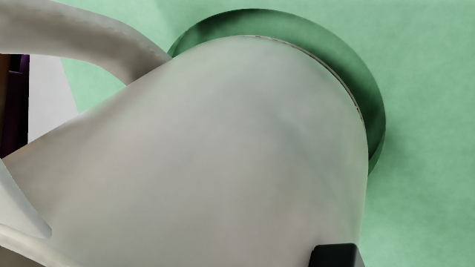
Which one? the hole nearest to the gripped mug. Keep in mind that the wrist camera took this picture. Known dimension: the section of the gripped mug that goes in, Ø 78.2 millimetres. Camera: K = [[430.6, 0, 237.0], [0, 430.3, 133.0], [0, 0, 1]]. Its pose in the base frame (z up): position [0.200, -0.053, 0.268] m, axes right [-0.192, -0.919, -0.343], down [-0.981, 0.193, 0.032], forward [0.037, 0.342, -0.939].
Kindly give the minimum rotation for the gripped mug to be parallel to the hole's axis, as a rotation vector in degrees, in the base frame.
[-1, -7, 1]

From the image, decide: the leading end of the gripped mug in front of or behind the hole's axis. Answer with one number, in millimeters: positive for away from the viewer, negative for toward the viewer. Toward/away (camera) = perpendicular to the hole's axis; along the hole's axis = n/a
+4.5

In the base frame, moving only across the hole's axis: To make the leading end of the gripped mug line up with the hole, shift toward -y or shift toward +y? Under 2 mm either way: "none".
-y

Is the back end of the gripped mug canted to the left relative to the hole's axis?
yes

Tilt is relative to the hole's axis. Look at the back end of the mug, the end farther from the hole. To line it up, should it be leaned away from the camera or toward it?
Away

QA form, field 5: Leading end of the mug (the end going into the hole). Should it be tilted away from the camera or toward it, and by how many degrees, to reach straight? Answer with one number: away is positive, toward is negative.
-5°

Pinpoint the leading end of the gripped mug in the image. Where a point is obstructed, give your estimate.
(255, 140)

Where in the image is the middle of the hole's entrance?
(262, 123)

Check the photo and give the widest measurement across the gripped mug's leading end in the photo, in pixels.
216 px

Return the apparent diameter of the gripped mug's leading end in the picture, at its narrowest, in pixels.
182 px

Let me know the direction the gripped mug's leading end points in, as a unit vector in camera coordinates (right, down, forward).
[0.34, -0.44, 0.83]

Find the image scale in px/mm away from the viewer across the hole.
2.3

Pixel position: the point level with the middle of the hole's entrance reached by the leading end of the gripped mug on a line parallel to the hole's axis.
(259, 133)

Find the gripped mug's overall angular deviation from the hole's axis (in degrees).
7°
